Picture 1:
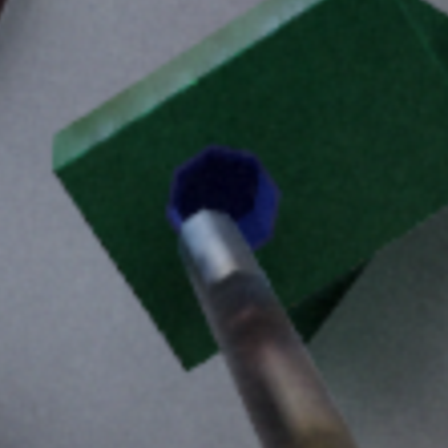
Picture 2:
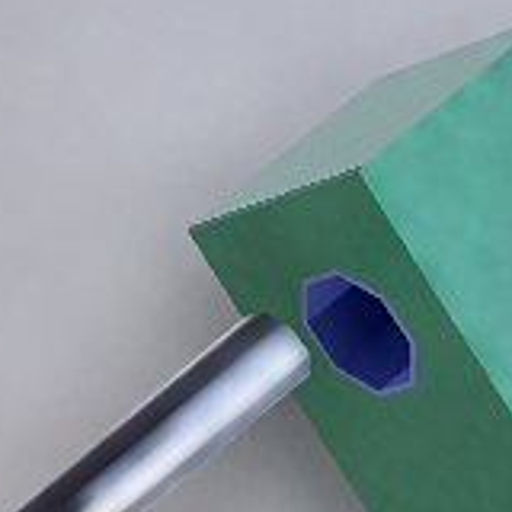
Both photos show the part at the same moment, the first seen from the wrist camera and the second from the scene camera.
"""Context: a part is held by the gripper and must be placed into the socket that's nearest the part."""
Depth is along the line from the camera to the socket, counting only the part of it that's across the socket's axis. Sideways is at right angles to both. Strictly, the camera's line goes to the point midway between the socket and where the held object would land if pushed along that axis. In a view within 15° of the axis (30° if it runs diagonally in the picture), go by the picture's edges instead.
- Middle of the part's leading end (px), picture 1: (210, 243)
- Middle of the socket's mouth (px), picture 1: (223, 204)
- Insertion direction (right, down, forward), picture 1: [-0.04, -0.06, 1.00]
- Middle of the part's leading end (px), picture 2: (281, 342)
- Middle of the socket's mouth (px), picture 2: (358, 333)
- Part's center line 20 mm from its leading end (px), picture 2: (133, 465)
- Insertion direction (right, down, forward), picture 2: [0.65, -0.54, 0.53]
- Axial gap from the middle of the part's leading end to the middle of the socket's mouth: 6.6 mm
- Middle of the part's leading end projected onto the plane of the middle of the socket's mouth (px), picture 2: (328, 304)
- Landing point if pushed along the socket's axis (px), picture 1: (205, 231)
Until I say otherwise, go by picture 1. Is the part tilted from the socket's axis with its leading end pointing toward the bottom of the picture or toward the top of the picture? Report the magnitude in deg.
Up, 1°
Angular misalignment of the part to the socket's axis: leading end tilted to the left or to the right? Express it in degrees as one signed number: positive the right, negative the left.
-2
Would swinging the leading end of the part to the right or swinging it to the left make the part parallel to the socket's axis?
Right
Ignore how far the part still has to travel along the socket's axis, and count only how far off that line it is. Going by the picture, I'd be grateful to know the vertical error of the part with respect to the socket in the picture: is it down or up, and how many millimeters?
Down, 3.2 mm
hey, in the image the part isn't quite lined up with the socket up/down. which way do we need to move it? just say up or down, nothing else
up
